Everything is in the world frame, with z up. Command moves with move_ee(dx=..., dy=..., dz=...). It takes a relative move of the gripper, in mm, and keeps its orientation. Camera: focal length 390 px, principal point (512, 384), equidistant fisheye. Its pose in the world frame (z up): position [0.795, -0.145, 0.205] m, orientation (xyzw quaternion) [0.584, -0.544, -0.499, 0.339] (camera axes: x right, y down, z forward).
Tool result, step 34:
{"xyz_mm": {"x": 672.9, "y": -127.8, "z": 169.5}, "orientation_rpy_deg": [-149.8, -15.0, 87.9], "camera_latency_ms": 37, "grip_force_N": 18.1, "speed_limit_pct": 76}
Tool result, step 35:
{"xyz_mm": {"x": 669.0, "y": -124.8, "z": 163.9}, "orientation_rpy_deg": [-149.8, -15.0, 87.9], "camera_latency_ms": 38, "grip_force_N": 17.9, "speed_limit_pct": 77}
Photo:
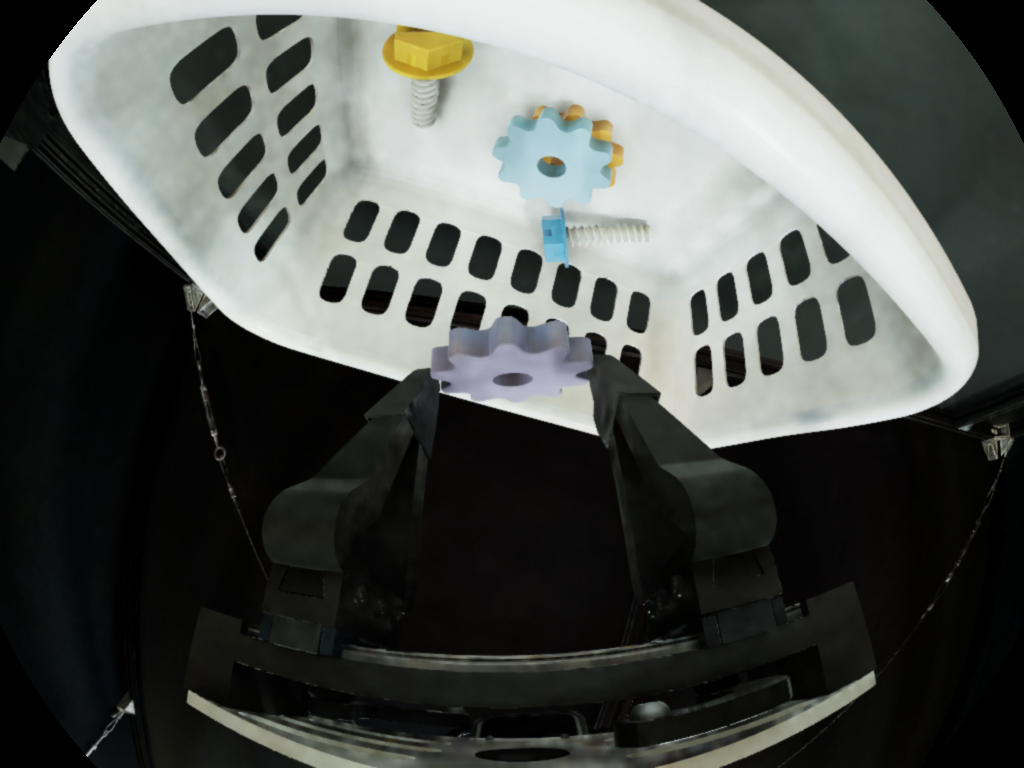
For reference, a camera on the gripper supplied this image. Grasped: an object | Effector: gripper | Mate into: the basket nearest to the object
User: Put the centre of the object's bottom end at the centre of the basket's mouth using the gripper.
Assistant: move_ee(dx=10.8, dy=-1.6, dz=-10.2)
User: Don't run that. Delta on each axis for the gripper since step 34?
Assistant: {"x": -3.9, "y": 3.0, "z": -5.6}
